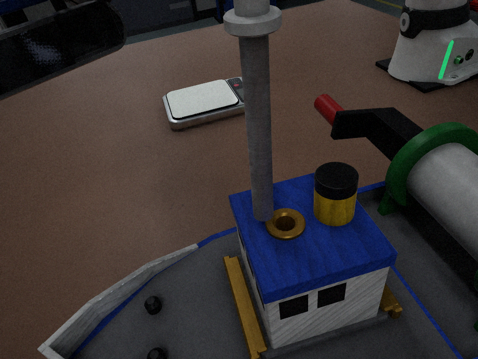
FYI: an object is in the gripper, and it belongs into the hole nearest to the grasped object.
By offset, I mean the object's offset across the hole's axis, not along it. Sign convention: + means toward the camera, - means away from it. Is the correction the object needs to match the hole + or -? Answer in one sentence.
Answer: The correction is -.
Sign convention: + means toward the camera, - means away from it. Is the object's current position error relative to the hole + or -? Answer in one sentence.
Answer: The error is +.
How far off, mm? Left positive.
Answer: 9 mm
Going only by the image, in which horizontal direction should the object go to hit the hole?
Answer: Rightward
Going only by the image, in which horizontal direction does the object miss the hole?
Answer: Leftward
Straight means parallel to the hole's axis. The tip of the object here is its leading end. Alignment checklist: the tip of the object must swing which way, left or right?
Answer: right
